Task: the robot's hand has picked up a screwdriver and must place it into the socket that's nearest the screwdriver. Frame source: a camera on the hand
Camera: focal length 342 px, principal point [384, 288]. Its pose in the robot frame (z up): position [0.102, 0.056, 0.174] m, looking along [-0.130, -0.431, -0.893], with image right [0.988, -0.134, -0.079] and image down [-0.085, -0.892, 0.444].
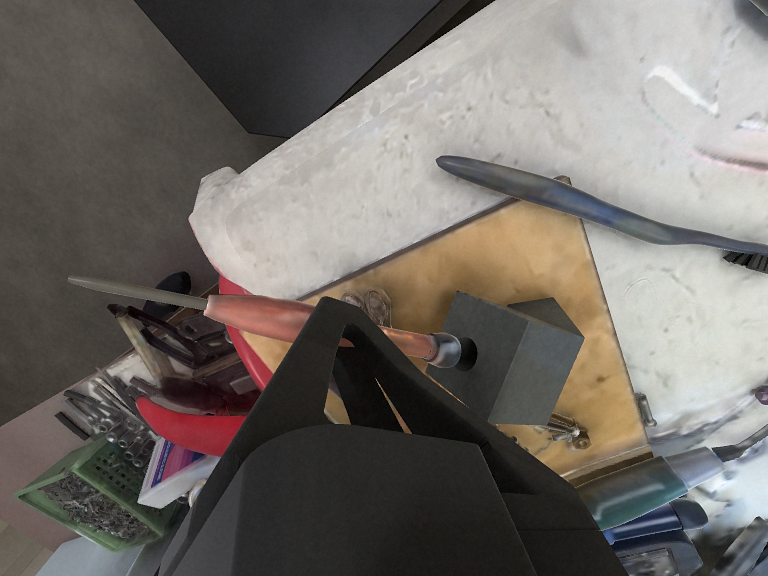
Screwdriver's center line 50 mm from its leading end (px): [344, 331]
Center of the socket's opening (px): [463, 354]
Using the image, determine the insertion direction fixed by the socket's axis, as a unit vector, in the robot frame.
[0.71, -0.55, -0.44]
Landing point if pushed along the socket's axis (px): [468, 354]
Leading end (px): [452, 352]
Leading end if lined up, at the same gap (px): [448, 351]
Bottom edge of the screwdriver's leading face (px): [450, 366]
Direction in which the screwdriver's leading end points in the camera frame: [0.82, 0.23, 0.53]
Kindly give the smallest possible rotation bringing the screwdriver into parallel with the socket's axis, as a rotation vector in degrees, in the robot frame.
[0, 1, -1]
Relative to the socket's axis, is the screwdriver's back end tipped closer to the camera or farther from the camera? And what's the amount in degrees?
Farther, 1°
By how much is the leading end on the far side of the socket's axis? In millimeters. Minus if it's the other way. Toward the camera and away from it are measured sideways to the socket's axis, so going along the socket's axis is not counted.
-2.4
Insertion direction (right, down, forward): [0.81, 0.24, 0.54]
